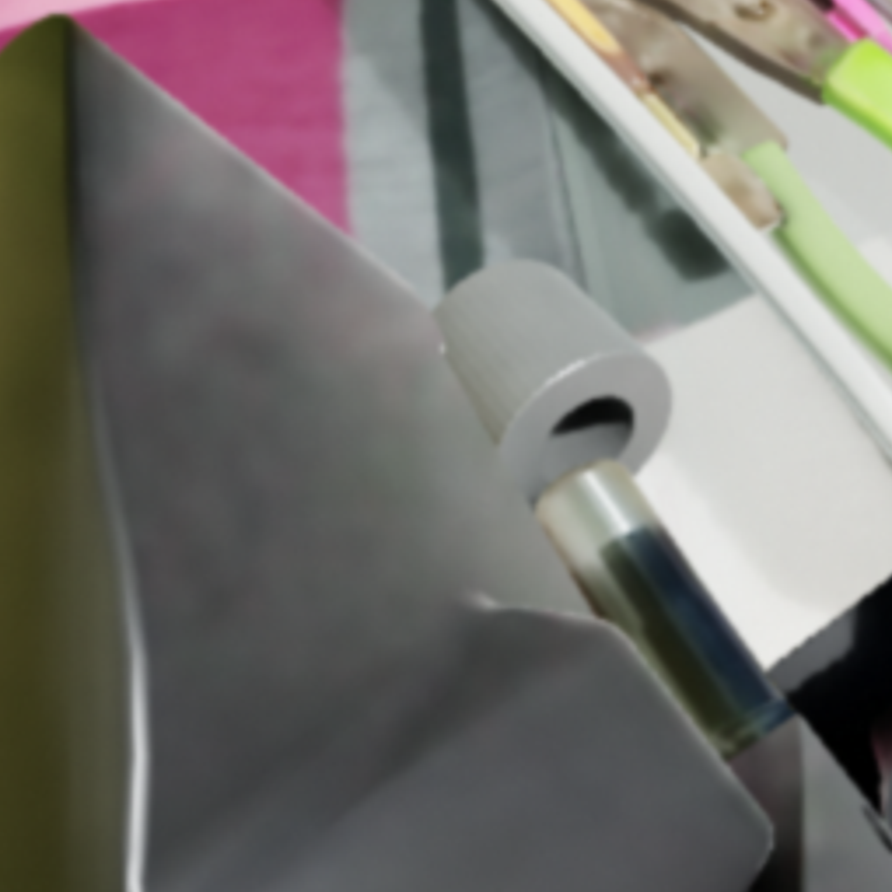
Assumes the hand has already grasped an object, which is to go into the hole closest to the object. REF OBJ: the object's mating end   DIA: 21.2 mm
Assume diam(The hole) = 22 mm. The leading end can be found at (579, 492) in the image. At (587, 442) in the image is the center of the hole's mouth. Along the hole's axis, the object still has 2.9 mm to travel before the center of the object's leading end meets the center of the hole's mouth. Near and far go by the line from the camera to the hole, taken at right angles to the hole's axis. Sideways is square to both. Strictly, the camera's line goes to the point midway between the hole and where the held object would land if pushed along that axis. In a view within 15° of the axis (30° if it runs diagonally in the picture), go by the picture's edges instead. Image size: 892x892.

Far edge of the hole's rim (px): (608, 468)
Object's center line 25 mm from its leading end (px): (641, 592)
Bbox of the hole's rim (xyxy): [538, 396, 634, 486]
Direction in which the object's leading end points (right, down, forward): [-0.50, -0.71, 0.50]
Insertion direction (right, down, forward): [-0.57, -0.59, 0.57]
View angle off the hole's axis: 53°
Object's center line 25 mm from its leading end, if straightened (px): (651, 578)
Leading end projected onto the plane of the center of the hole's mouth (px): (571, 483)
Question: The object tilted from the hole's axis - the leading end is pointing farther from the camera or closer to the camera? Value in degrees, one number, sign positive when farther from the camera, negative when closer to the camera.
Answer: -5
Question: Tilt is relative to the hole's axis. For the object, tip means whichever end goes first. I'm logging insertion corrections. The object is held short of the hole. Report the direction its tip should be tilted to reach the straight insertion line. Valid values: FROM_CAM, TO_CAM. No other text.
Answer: FROM_CAM
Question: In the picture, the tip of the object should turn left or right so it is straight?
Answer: left
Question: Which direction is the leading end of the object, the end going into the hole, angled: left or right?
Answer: right
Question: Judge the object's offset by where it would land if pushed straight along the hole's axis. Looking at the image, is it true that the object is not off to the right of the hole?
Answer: Yes
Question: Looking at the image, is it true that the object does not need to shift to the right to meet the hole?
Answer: No
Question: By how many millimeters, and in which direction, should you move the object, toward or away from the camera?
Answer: 6.7 mm toward the camera
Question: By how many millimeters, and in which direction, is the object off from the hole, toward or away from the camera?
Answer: 6.7 mm away from the camera
